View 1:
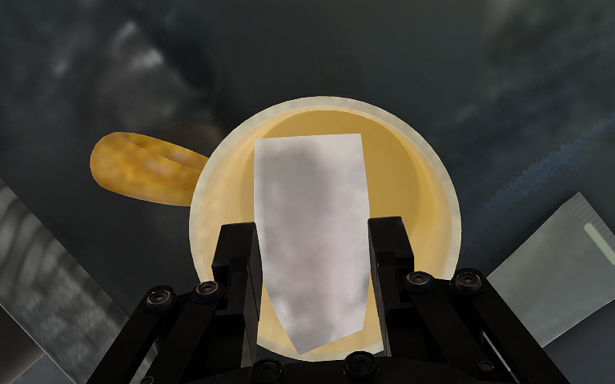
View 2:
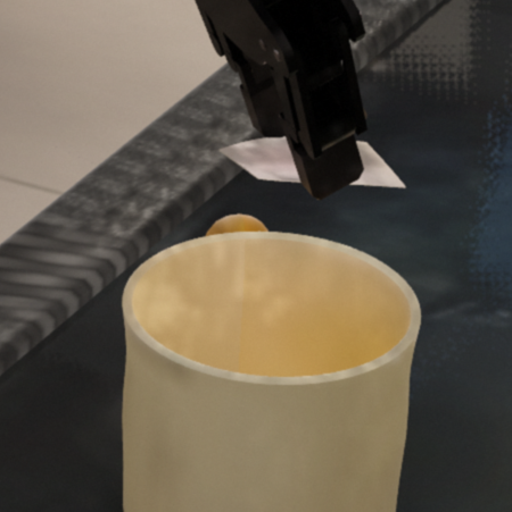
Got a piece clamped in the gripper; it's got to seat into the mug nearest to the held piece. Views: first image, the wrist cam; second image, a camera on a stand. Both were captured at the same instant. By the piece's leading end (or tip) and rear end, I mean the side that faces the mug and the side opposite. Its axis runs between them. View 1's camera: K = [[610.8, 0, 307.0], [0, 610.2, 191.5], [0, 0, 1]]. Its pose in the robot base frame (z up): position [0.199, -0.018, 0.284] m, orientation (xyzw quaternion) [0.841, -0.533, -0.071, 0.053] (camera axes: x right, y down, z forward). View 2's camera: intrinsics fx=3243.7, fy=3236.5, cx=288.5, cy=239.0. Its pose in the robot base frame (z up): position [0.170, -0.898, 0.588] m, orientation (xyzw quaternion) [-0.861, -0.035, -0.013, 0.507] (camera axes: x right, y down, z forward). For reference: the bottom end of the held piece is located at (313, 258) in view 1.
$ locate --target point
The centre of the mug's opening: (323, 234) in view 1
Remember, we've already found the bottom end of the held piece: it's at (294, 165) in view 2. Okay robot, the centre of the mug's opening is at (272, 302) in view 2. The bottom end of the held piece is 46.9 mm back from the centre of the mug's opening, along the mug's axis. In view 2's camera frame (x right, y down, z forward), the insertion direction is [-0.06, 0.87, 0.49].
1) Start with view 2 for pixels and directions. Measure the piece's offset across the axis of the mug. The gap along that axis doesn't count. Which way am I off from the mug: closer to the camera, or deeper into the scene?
Deeper into the scene.

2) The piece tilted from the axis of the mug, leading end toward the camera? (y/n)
yes

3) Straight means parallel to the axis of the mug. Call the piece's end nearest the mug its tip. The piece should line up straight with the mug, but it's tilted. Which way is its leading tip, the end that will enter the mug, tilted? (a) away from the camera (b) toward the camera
b

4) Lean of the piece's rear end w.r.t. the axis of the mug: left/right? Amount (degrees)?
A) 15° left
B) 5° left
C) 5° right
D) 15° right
D

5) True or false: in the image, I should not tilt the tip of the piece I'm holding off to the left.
True

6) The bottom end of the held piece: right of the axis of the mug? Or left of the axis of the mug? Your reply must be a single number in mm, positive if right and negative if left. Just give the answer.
4.1

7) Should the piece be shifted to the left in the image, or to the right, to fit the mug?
It should be shifted to the left.
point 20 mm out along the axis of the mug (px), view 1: (320, 249)
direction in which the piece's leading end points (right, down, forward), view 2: [-0.32, 0.86, 0.40]
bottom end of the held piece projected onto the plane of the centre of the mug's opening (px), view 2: (285, 299)
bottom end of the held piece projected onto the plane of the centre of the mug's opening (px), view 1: (320, 220)
